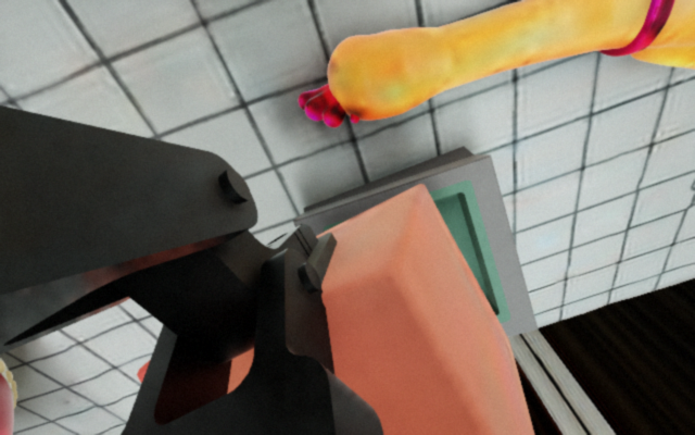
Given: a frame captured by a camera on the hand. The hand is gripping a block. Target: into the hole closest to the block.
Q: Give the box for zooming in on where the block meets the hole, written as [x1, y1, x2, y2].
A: [180, 85, 530, 435]
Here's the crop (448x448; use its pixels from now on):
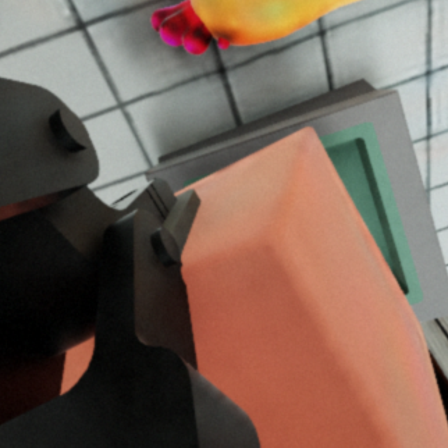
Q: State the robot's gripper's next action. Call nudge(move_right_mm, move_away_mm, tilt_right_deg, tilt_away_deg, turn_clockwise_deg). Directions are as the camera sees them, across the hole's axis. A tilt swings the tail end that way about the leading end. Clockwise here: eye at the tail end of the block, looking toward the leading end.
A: nudge(16.1, 11.1, 13, -4, 11)
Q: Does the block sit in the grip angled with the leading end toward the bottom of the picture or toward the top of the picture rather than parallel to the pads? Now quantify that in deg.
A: 0.0°
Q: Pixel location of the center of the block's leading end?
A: [263, 269]
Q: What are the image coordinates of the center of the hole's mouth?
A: [303, 241]
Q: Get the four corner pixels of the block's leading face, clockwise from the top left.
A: [124, 217], [312, 122], [423, 329], [226, 381]
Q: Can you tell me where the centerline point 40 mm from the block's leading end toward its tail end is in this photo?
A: [232, 361]
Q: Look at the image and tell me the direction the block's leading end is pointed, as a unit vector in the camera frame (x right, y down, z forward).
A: [0.28, -0.30, 0.91]
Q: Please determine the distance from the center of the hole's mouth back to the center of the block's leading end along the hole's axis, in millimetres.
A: 44.3 mm
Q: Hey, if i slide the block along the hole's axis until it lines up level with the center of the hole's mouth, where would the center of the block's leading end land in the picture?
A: [259, 225]
